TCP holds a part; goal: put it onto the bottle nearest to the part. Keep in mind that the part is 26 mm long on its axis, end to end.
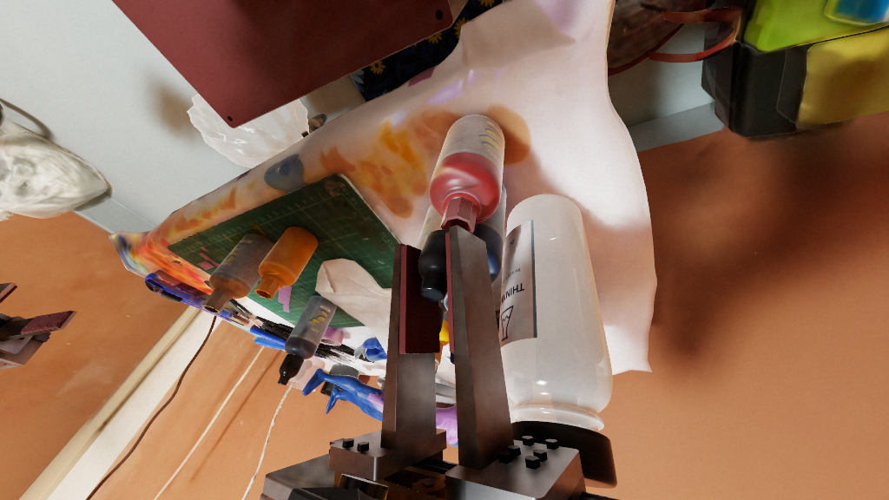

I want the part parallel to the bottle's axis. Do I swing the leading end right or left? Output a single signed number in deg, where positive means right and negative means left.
-1
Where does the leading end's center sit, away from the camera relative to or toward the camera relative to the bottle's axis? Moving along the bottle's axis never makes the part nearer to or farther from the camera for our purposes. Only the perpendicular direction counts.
away
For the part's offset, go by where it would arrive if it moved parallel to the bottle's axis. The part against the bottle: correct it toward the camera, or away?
toward the camera
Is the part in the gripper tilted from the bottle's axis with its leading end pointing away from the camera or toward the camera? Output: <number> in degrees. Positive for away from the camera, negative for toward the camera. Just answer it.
-2
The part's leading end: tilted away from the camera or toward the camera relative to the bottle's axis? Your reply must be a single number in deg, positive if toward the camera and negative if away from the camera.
+2
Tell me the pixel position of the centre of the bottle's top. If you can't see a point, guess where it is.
(457, 228)
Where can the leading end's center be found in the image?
(446, 244)
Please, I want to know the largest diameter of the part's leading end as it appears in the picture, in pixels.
43
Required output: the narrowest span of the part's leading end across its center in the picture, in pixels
27
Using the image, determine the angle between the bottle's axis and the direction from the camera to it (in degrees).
46
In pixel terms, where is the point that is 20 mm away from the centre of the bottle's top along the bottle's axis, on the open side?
(449, 264)
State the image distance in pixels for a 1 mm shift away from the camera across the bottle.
1.6
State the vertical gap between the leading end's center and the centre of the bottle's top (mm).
5.5
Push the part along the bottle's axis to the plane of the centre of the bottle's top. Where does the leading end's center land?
(448, 235)
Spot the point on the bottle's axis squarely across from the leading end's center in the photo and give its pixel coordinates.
(455, 237)
